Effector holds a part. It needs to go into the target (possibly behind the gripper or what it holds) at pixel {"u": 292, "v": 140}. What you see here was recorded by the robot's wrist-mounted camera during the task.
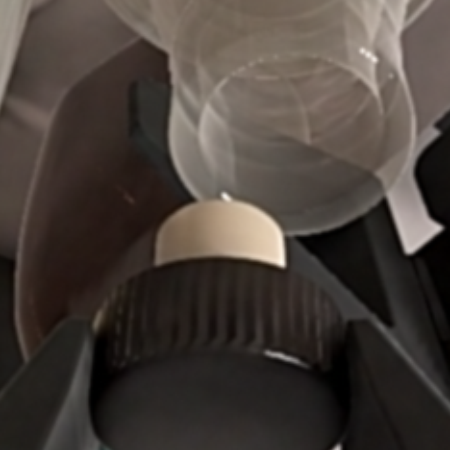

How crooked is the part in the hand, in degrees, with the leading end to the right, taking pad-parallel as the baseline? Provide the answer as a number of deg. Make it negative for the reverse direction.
+0.3

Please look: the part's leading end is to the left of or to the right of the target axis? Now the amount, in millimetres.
left, 9.2 mm

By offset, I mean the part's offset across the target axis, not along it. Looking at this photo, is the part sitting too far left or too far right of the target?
It's sitting too far left.

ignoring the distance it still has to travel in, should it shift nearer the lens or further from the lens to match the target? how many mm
nearer the lens, 11.1 mm

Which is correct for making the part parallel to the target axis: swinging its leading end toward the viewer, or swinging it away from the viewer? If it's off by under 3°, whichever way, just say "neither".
away

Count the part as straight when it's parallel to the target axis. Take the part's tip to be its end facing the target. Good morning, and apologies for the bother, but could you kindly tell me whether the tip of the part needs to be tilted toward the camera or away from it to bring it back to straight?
Away
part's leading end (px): (219, 238)
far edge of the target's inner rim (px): (293, 216)
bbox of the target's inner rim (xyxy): [198, 57, 387, 215]
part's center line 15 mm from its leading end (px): (219, 335)
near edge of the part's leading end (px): (217, 194)
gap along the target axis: 4.8 mm
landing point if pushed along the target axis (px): (220, 215)
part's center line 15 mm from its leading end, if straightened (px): (218, 322)
